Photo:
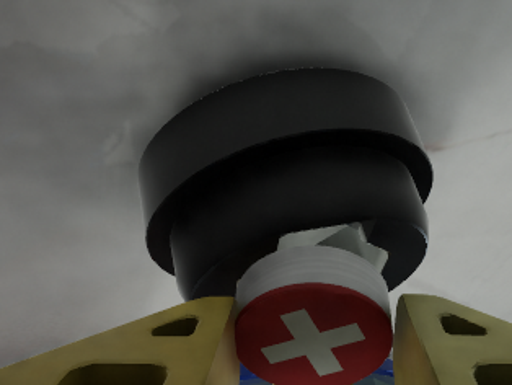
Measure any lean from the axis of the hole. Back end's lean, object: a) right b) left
b

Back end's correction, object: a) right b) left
a

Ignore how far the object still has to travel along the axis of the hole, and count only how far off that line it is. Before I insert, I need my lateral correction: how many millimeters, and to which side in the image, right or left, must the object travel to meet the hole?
1 mm, right

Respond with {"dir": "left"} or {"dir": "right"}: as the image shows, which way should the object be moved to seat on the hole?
{"dir": "right"}

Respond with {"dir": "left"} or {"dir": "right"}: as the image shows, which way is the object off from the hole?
{"dir": "left"}

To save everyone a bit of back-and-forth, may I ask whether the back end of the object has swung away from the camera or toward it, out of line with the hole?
Toward

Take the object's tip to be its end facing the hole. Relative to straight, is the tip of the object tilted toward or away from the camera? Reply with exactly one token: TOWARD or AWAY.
AWAY

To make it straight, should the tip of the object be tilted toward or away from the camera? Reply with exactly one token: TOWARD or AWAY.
TOWARD

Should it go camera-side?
No.
